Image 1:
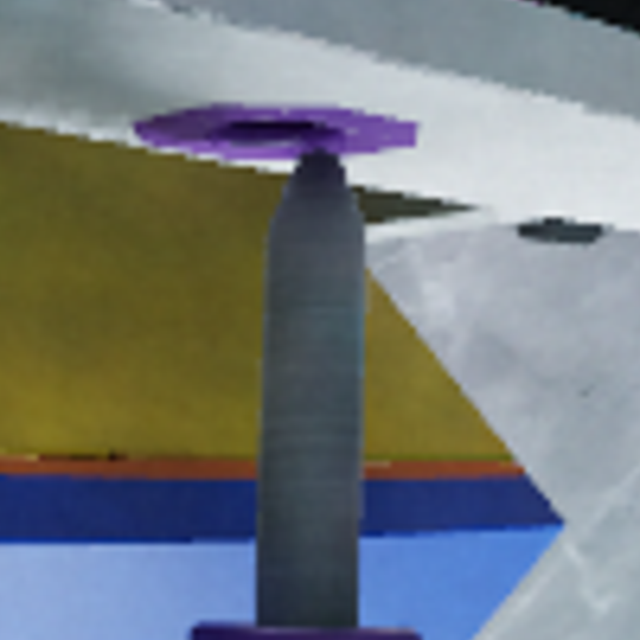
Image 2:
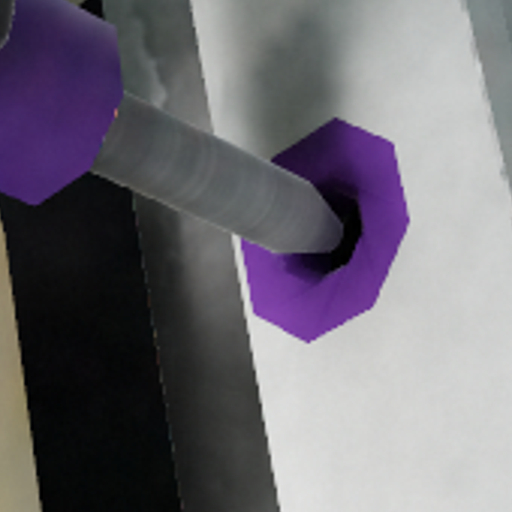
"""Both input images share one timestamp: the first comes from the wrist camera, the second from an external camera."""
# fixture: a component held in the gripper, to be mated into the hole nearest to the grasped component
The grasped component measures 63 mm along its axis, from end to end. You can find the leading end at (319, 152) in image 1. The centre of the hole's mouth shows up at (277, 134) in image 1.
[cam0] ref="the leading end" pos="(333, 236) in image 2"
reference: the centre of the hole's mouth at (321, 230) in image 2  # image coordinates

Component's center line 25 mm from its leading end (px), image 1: (307, 572)
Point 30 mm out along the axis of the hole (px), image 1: (274, 637)
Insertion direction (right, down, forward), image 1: [-0.01, -0.96, 0.27]
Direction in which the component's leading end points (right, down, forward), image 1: [0.02, -0.94, 0.33]
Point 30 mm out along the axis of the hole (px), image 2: (25, 119)
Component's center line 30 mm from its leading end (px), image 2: (36, 98)
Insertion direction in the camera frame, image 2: [0.66, 0.16, 0.73]
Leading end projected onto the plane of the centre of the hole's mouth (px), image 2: (342, 239)
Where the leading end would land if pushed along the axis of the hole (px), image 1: (319, 134)
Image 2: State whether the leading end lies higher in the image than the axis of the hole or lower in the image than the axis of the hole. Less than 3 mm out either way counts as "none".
none
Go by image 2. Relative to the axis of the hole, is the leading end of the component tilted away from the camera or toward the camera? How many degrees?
Toward, 1 degree
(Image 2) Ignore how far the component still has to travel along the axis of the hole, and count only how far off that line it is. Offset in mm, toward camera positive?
2.6 mm
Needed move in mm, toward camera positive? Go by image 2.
-2.6 mm
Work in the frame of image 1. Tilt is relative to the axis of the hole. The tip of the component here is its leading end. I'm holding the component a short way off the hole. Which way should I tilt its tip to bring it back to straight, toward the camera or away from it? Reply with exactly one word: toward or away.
toward
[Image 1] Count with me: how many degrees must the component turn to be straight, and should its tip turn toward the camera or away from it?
3 degrees, toward the camera.
